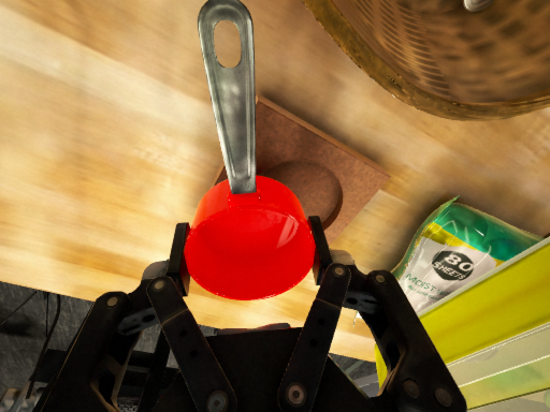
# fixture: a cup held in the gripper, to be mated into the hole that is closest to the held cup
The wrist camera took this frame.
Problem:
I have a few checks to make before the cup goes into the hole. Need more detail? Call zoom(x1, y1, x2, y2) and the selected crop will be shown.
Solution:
zoom(120, 60, 400, 340)
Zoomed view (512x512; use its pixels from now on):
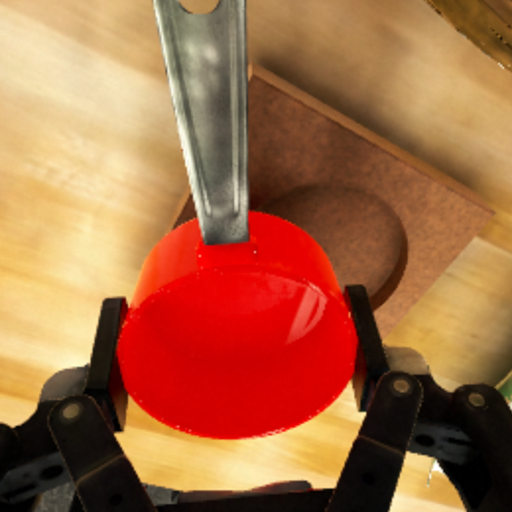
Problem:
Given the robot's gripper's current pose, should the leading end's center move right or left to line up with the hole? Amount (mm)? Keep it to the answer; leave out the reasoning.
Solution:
32.4 mm right
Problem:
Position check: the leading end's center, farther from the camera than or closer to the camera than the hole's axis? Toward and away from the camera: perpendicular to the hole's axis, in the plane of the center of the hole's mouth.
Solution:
Closer
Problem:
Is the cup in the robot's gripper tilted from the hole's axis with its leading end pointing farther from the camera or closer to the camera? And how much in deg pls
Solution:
0°
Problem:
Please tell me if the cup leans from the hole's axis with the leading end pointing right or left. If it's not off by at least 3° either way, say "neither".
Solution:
neither
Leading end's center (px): (238, 294)
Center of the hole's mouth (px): (319, 264)
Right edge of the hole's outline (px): (408, 253)
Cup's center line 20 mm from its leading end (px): (239, 331)
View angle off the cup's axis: 37°
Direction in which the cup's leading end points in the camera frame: [-0.09, -0.56, 0.82]
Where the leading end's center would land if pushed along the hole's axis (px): (238, 260)
